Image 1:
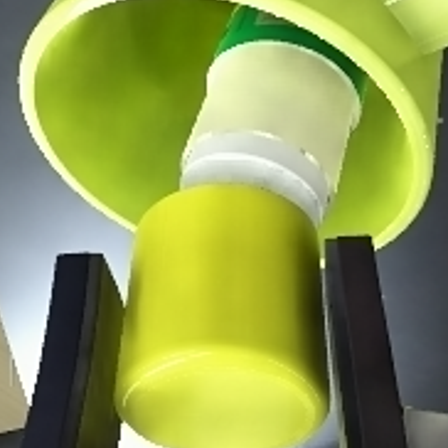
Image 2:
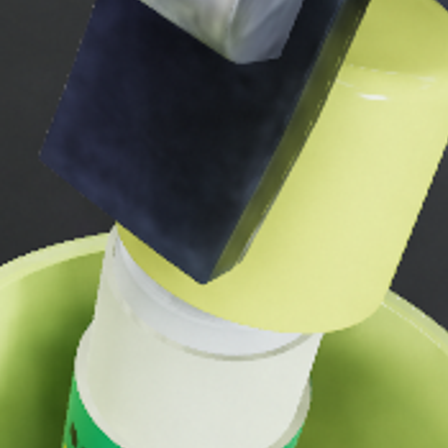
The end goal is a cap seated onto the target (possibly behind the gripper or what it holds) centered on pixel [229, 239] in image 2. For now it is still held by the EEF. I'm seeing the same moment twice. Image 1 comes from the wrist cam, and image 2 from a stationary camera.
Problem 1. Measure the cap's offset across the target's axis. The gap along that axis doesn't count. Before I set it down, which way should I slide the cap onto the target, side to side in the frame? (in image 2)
Left
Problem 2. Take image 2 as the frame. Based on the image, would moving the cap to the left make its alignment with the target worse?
No
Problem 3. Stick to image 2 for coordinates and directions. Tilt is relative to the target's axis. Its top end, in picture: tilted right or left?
right
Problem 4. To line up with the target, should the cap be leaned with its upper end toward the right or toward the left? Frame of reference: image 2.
Its upper end should be leaned toward the left.
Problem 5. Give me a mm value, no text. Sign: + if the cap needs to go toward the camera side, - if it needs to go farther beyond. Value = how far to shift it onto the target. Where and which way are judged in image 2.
-5
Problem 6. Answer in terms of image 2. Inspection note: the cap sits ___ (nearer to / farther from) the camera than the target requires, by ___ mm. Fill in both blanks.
Nearer to, 5 mm
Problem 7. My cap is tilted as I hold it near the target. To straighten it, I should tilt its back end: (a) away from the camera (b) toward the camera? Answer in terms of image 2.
b
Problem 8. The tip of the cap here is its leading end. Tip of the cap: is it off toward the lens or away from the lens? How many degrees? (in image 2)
Toward the lens, 14°
